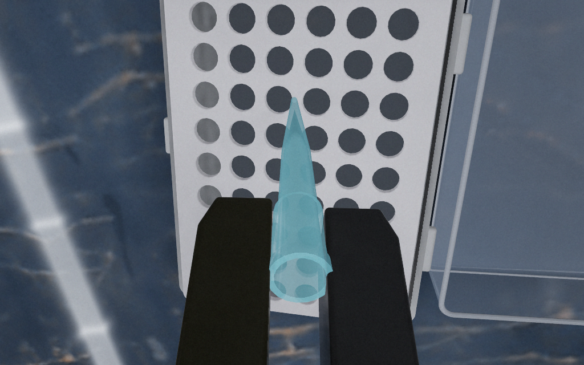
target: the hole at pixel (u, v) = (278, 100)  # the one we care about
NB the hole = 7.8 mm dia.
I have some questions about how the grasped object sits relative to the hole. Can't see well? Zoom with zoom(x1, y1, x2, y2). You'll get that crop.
zoom(240, 80, 350, 190)
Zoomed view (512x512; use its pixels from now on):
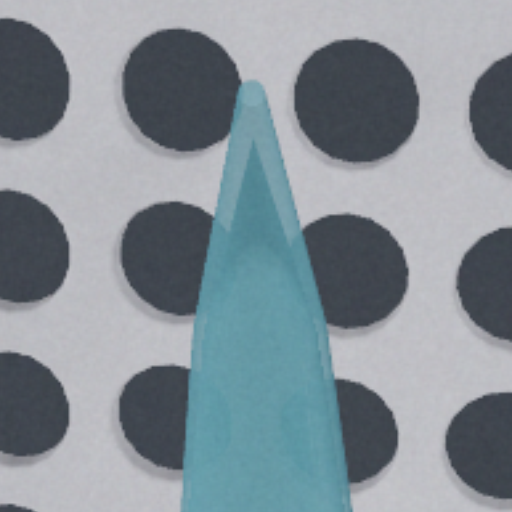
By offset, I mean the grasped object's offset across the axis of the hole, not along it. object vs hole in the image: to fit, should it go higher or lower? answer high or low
low
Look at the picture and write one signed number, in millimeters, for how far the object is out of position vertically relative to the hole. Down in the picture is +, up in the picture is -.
-0.7 mm
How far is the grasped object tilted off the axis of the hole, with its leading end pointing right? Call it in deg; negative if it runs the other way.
-10
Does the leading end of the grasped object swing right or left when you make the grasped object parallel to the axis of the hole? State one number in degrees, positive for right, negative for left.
10
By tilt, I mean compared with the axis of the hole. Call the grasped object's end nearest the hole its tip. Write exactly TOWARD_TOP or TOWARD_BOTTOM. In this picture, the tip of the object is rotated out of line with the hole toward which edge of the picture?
TOWARD_TOP
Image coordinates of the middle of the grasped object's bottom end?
(251, 93)
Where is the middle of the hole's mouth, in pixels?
(178, 94)
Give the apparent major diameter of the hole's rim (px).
130 px
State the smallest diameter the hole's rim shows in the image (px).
124 px
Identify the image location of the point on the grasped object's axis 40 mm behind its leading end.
(263, 433)
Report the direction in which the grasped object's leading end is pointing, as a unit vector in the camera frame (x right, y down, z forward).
[-0.01, -0.51, 0.86]
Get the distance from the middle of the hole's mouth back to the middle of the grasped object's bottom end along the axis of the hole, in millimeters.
2.8 mm
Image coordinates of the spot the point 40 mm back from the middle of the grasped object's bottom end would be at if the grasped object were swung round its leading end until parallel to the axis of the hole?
(97, 272)
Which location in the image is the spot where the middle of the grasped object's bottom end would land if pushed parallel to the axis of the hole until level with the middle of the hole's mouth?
(259, 84)
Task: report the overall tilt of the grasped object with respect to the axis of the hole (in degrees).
14°
